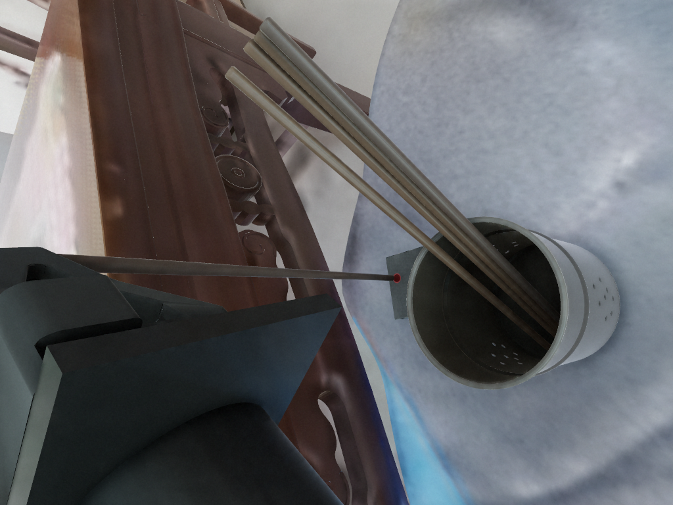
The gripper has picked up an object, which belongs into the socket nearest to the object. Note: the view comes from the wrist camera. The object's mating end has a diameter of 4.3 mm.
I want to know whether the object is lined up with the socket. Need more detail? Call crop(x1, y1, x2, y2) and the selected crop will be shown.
crop(320, 230, 420, 330)
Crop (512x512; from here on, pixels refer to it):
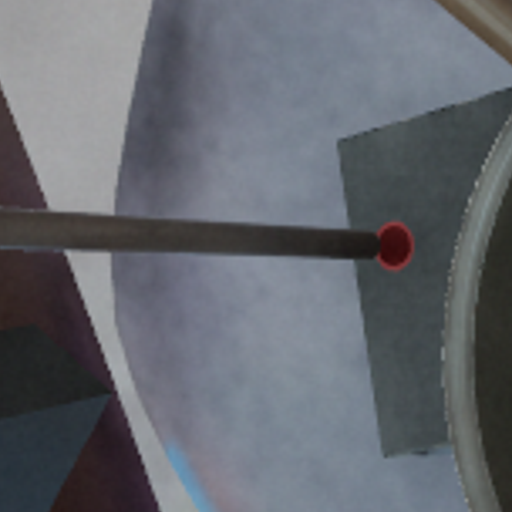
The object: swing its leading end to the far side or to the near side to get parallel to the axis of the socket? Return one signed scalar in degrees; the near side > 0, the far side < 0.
0
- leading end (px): [372, 245]
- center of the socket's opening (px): [393, 246]
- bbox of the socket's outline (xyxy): [377, 225, 410, 266]
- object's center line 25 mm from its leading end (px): [246, 239]
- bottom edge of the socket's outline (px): [392, 266]
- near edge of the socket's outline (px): [410, 246]
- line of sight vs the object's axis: 38°
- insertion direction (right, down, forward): [0.72, 0.08, 0.69]
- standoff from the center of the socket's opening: 7.9 mm
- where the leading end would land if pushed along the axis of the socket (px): [409, 247]
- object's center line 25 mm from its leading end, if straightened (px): [245, 238]
